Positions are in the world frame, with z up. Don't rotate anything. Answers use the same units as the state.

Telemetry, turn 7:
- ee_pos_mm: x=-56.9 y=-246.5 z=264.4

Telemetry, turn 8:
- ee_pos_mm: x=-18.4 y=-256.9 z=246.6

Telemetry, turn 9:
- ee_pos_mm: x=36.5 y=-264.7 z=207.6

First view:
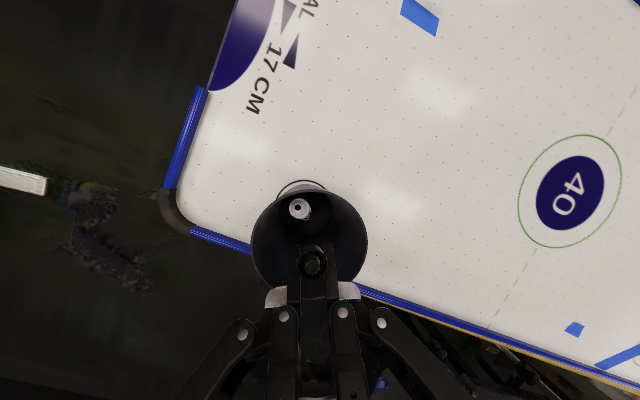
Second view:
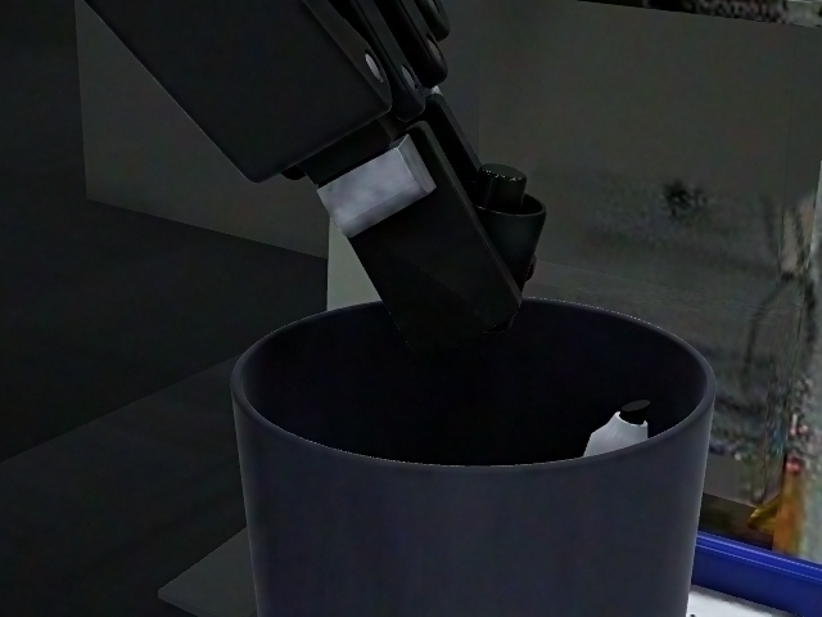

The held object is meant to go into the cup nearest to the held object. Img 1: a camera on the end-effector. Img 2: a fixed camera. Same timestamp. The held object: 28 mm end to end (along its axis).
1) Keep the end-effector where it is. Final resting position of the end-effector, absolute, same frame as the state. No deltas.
x=36.5 y=-264.7 z=207.6
